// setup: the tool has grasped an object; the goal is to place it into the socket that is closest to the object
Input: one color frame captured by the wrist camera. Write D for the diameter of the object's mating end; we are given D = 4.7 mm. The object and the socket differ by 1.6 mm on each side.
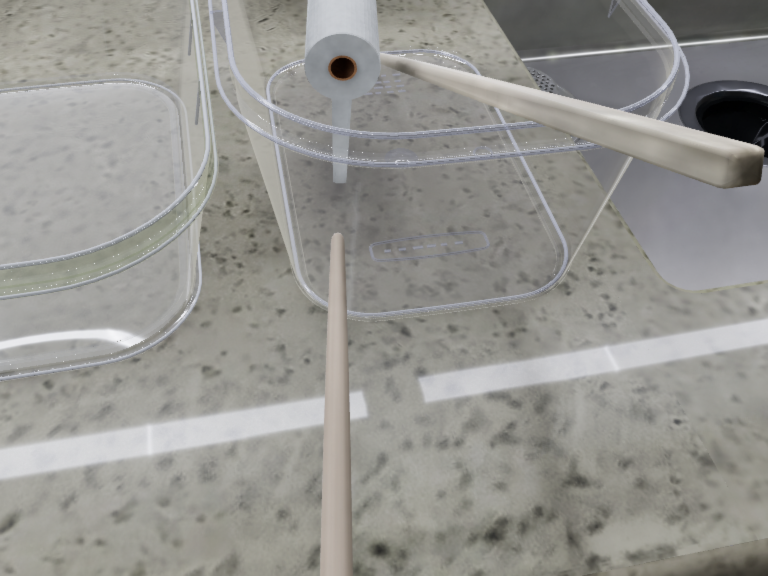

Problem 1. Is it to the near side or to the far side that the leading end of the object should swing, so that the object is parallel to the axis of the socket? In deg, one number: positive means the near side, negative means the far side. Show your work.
Leading end at x=337, y=235
50 mm back along its center line: x=337, y=390
If it were straight, that would be at x=337, y=392
The difference has a component of 1.9 px to the near side
At about 2.68 px/mm, that's 1.9 / 2.68 = 0.7 mm
Its tail end leans asin(0.7 / 50) = 1° that way, so its leading end points to the far side
So: +1
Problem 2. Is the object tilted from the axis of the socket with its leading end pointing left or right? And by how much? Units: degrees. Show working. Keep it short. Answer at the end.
Leading end at x=337, y=235
50 mm back along its center line: x=337, y=390
If it were straight, that would be at x=337, y=392
The difference has a component of 0.6 px left
At about 4.6 px/mm, that's 0.6 / 4.6 = 0.1 mm
Its tail end leans asin(0.1 / 50) = 0° that way
So: 0 degrees
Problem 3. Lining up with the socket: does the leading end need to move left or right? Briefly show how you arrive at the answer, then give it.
Leading end at x=337, y=235, socket at x=342, y=68
Gap along the axis ≈ 77.4 mm
Pushed straight in, it lands at x=337, y=74
Its miss has a component of 4.9 px left
Scale that way ≈ 3.04 px/mm
Offset = 4.9 / 3.04 = 1.6 mm
So: Right
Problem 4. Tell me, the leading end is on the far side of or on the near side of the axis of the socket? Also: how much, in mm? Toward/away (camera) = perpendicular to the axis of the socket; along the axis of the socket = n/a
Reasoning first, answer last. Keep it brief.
Leading end at x=337, y=235, socket at x=342, y=68
Gap along the axis ≈ 77.4 mm
Pushed straight in, it lands at x=337, y=74
Its miss has a component of 6.0 px to the far side
Scale that way ≈ 2.69 px/mm
Offset = 6.0 / 2.69 = 2.2 mm
So: Far side, 2.2 mm
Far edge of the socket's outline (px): x=342, y=78
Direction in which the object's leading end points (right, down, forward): [-0.04, -0.72, 0.69]
